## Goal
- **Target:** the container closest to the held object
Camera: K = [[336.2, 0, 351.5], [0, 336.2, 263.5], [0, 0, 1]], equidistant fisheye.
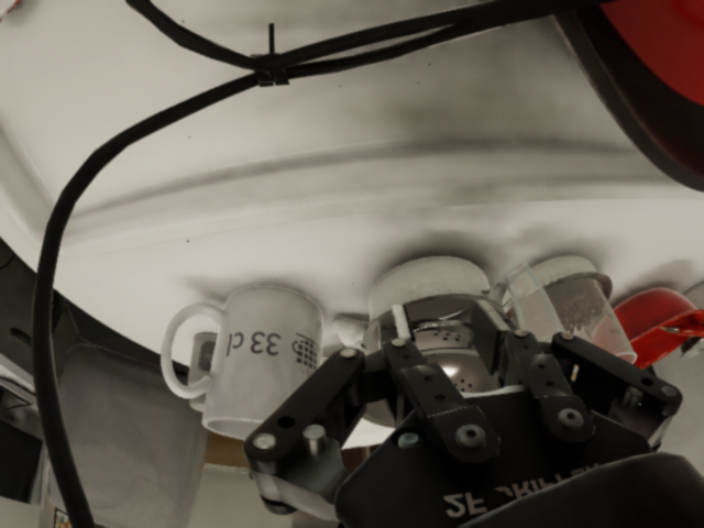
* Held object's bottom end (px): [422, 345]
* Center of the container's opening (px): [435, 335]
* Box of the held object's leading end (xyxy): [381, 318, 462, 368]
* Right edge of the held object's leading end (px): [462, 338]
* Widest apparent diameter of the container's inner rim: 130 px
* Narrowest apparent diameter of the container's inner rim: 59 px
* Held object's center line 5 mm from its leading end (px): [423, 351]
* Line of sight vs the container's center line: 64 degrees
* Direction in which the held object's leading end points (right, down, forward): [0.02, -0.63, 0.78]
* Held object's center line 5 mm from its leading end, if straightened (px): [423, 352]
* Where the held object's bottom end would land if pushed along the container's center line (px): [421, 338]

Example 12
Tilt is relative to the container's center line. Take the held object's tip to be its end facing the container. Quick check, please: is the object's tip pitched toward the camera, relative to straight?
No

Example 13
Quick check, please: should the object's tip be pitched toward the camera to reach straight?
Yes
